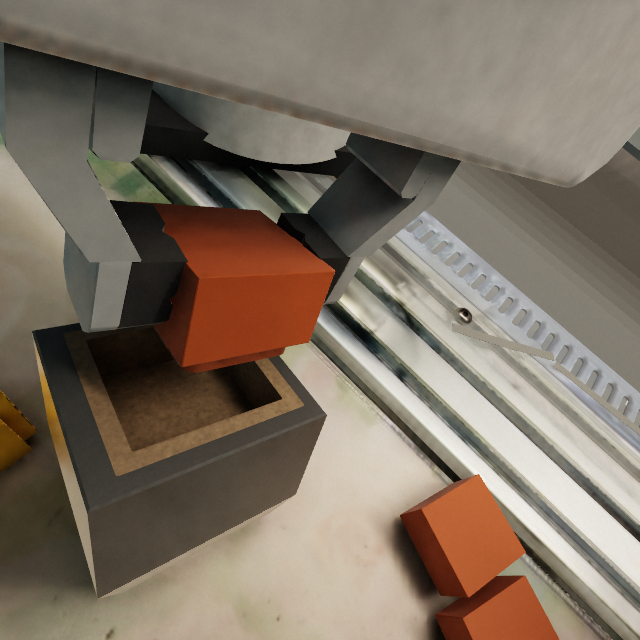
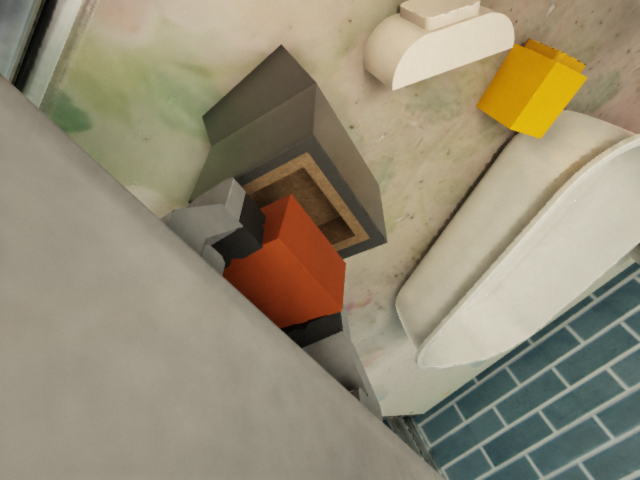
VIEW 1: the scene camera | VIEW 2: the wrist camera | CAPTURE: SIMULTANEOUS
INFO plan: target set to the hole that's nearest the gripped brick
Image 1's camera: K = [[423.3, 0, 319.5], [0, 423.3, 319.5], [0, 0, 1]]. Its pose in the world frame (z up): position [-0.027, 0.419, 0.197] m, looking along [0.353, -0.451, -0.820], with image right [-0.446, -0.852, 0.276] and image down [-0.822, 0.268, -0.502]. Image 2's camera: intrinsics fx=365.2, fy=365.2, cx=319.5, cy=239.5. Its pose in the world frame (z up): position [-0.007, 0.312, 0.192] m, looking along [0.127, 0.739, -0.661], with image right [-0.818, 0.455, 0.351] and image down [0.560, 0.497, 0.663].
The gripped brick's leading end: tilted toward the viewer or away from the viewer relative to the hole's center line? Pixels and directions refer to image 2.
away

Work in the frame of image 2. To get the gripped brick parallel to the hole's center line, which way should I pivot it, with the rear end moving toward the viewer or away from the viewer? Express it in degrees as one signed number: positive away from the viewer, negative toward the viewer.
3.1

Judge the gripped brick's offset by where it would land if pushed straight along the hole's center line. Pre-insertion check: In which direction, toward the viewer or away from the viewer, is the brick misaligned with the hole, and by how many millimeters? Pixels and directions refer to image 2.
Toward the viewer, 6 mm

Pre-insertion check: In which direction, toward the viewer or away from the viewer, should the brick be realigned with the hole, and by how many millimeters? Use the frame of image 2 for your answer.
Away from the viewer, 6 mm

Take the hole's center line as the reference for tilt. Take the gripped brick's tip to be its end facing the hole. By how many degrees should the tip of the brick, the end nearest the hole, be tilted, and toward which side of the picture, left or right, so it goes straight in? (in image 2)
5.5° to the left

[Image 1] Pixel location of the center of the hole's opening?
(184, 369)

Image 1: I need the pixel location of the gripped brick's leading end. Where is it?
(214, 330)

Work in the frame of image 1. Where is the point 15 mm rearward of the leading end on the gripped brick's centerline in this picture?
(226, 275)

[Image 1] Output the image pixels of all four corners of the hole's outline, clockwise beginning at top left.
(85, 340), (219, 314), (282, 398), (132, 452)

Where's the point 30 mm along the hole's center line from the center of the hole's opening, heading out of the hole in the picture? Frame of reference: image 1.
(194, 267)

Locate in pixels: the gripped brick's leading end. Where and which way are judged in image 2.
(282, 237)

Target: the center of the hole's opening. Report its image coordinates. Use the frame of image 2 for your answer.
(289, 223)

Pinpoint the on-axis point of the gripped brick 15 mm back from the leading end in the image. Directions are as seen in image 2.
(273, 270)

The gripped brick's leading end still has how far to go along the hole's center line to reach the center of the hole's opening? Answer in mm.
13 mm

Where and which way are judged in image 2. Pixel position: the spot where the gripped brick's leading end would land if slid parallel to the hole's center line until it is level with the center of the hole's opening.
(286, 211)

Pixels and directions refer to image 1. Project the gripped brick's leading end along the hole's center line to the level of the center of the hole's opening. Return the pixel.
(208, 370)

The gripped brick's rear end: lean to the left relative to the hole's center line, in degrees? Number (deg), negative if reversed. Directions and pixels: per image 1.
-4.2
